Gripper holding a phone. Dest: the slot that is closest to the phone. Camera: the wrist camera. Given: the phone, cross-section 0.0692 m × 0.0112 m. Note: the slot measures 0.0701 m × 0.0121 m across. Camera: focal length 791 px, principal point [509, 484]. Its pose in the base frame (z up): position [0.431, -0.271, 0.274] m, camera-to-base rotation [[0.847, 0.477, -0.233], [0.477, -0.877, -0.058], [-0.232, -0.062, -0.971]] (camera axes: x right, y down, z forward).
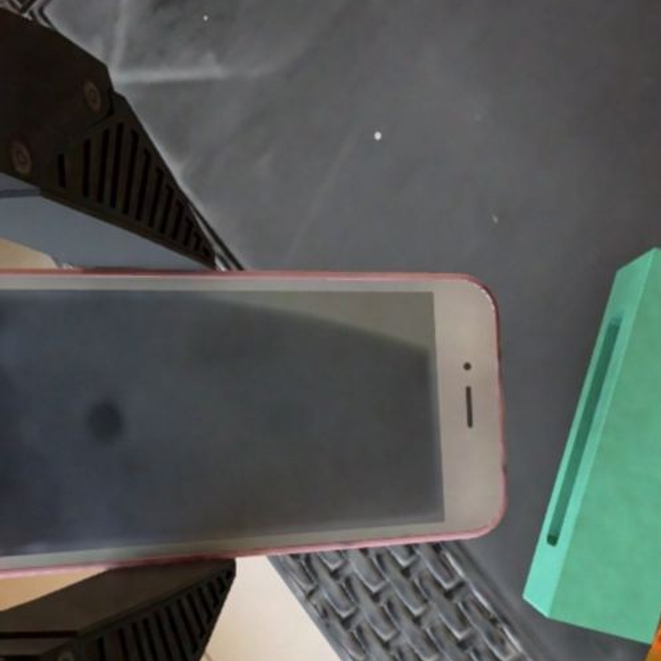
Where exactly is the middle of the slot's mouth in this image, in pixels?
[584, 427]

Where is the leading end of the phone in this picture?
[500, 406]

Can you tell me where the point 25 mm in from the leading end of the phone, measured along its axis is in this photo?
[409, 409]

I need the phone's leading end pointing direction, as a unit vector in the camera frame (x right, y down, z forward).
[0.96, -0.06, 0.29]

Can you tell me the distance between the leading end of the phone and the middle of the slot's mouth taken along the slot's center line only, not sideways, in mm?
26.4 mm

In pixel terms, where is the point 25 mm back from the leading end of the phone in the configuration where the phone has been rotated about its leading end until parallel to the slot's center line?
[411, 378]

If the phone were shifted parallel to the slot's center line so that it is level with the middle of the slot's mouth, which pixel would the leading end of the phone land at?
[589, 434]

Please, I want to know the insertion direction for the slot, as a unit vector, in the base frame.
[0.87, 0.19, -0.45]

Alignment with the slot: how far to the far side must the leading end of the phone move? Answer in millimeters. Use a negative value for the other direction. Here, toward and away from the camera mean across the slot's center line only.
7.1

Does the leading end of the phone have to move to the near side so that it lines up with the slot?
no

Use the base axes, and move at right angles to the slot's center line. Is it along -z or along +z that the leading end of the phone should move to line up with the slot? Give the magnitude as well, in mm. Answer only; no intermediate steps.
-z, 6.2 mm

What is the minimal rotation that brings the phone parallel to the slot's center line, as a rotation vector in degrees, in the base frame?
[-7, -7, -17]

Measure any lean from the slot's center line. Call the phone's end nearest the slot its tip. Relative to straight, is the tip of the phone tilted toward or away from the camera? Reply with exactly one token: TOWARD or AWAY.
AWAY

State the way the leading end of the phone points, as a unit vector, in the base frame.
[0.71, 0.50, -0.50]

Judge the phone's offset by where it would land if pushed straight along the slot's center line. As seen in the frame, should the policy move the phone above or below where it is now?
Above

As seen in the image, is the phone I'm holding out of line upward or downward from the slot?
downward

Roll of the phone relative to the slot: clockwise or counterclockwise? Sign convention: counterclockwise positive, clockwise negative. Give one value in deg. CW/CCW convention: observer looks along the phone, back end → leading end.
0
